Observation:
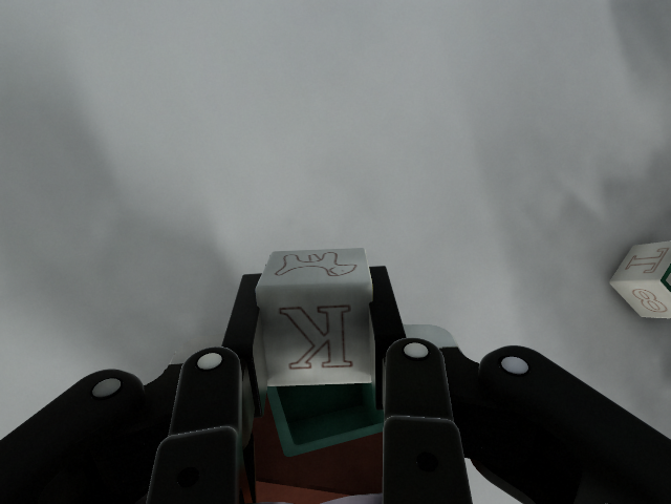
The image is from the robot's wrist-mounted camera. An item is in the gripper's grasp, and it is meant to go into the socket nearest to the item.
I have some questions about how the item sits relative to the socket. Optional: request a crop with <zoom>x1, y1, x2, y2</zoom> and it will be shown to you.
<zoom>130, 174, 460, 504</zoom>
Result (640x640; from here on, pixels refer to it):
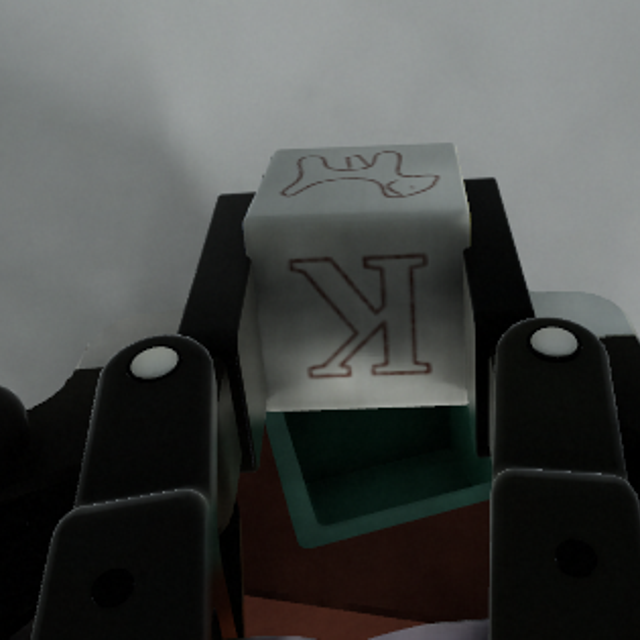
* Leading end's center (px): (371, 354)
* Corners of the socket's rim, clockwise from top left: (279, 402), (447, 365), (520, 473), (318, 527)
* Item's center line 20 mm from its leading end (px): (364, 238)
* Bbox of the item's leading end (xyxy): [261, 304, 474, 416]
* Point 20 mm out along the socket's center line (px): (385, 326)
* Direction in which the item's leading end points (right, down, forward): [0.04, 0.95, 0.32]
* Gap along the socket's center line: 0.014 m
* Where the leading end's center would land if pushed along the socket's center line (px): (375, 426)

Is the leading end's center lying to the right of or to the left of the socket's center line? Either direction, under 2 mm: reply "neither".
Left

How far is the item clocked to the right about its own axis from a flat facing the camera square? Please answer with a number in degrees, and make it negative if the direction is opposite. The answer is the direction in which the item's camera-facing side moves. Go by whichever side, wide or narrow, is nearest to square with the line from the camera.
-4

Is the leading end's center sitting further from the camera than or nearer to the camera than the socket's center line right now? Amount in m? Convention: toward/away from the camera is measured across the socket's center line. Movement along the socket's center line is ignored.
Further, 0.003 m

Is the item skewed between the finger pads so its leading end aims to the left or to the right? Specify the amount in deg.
0 deg

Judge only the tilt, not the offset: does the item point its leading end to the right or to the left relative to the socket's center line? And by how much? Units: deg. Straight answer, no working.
0 deg

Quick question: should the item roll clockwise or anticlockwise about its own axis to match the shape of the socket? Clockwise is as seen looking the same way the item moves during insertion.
Anticlockwise
